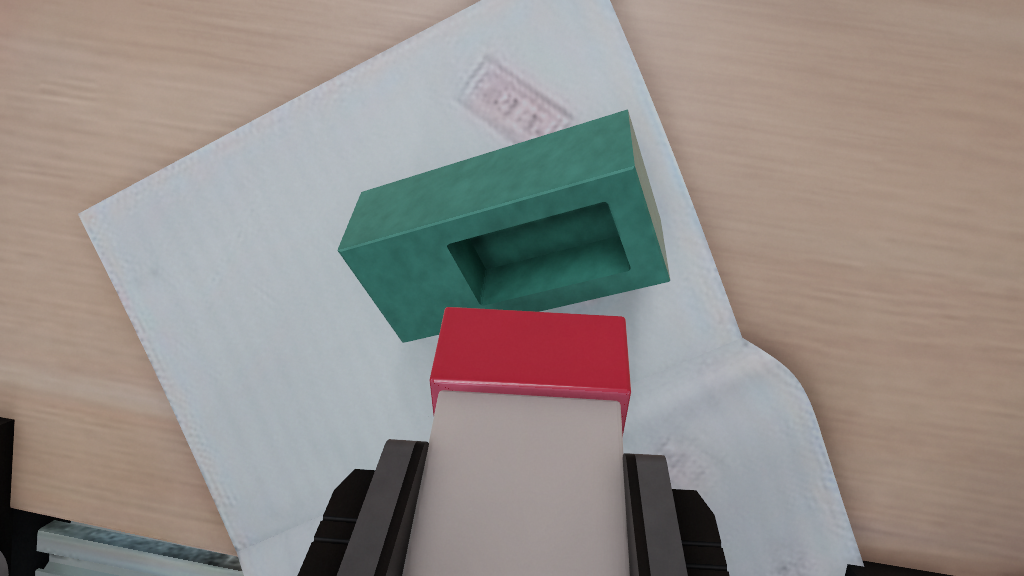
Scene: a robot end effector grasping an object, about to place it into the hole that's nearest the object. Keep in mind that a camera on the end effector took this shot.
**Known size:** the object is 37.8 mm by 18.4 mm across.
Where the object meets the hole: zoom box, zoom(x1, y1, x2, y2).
zoom(290, 6, 860, 576)
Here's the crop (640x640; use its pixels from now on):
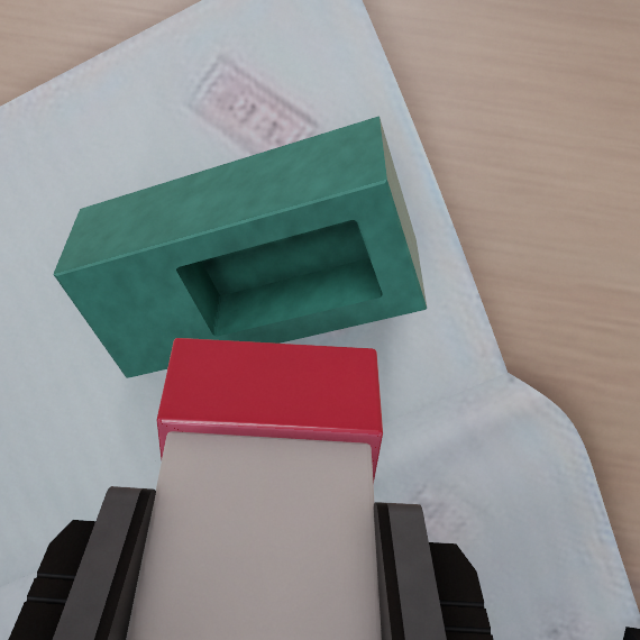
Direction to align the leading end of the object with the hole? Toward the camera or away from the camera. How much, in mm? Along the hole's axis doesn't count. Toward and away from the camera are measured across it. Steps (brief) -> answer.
Leading end at (273,375), hole at (279,282)
Gap along the axis ≈ 31.1 mm
Pushed straight in, it lands at (279,274)
Its miss has a component of 8.0 px toward the camera
Scale that way ≈ 3.43 px/mm
Offset = 8.0 / 3.43 = 2.3 mm
So: away, 2.3 mm
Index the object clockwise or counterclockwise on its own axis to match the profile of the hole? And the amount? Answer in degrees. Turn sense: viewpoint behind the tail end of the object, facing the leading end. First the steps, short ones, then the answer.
Across its leading end, its midline runs from (176,370) to (371,381)
Matched to the hole, that would run from (185,395) to (368,355)
So it's rolled about 22° clockwise
So: counterclockwise, 22°
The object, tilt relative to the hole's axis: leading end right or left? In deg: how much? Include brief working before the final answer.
Leading end at (273,375)
50 mm back along its center line: (256,624)
If it were straight, that would be at (258,627)
The difference has a component of 1.8 px left
At about 6.92 px/mm, that's 1.8 / 6.92 = 0.3 mm
Its tail end leans asin(0.3 / 50) = 0° that way
So: 0°
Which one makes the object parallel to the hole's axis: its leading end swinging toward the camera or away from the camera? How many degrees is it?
toward, 1°
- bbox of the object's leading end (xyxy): [173, 335, 377, 413]
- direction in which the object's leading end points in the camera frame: [0.07, -0.66, 0.75]
